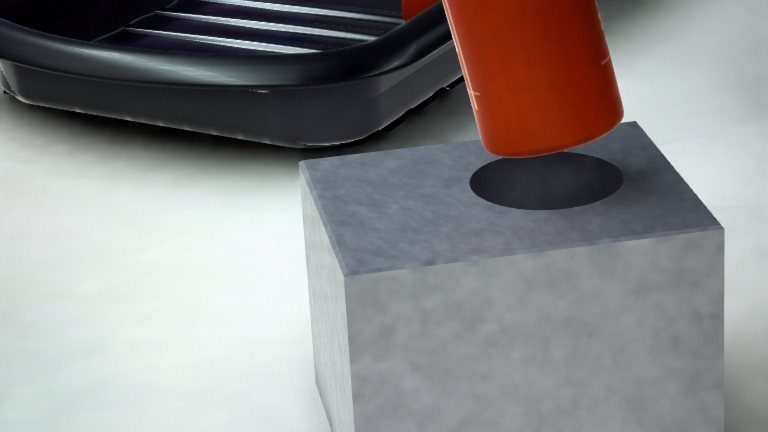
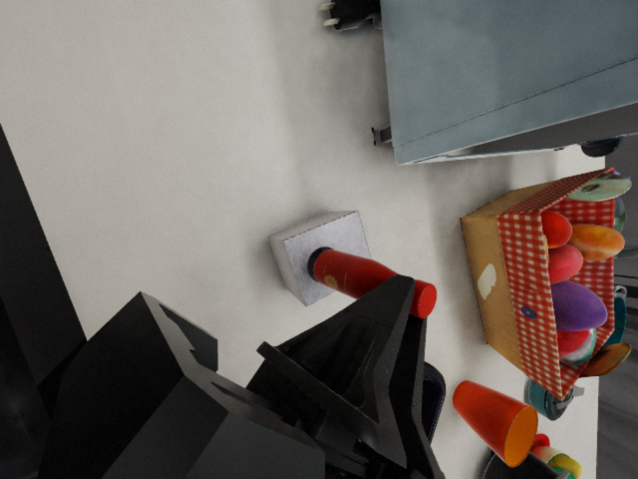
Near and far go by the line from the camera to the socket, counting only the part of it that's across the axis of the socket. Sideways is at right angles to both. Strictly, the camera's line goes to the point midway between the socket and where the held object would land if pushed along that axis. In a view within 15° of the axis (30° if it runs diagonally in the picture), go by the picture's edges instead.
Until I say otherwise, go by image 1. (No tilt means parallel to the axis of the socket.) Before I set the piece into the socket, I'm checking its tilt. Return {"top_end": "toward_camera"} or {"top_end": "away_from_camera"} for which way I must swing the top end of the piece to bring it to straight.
{"top_end": "toward_camera"}
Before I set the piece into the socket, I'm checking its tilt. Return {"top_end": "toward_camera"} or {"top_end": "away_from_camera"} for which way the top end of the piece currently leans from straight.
{"top_end": "away_from_camera"}
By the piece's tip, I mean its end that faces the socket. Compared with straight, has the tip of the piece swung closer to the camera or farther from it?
closer
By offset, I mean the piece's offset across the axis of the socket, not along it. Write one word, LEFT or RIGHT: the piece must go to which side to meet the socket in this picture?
LEFT
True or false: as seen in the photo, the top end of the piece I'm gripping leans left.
True
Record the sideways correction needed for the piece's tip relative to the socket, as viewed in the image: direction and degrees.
Left, 12.7°
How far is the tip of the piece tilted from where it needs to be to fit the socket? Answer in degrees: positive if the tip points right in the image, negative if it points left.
+12.7°
